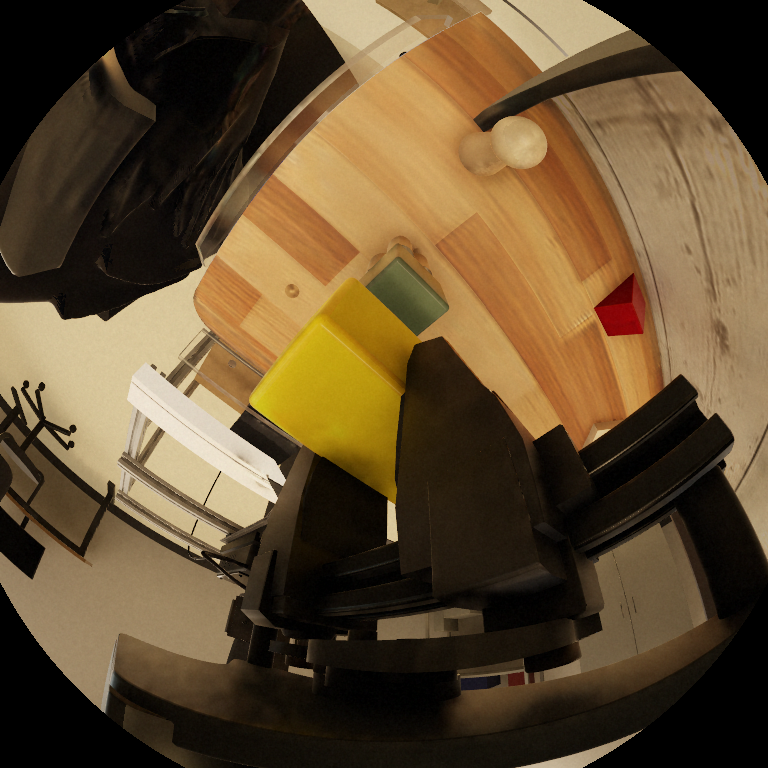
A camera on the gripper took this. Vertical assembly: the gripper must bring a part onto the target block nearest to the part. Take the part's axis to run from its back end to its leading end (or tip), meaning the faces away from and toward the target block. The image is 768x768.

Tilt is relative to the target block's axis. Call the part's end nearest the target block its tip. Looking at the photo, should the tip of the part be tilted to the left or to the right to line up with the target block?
To the left.
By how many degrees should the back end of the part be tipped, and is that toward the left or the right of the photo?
3°, toward the right.
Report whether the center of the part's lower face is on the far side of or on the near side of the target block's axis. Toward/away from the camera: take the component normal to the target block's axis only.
Far side
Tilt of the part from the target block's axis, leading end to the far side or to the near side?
Far side
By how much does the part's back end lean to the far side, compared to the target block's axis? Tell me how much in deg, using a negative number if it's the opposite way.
-3
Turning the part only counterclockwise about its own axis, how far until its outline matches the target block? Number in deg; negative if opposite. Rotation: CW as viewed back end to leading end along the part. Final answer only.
0
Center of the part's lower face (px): (396, 380)
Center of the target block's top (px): (397, 308)
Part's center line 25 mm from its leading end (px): (389, 441)
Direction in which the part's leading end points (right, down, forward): [0.10, -0.56, 0.82]
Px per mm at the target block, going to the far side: 2.5
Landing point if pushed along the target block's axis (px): (397, 329)
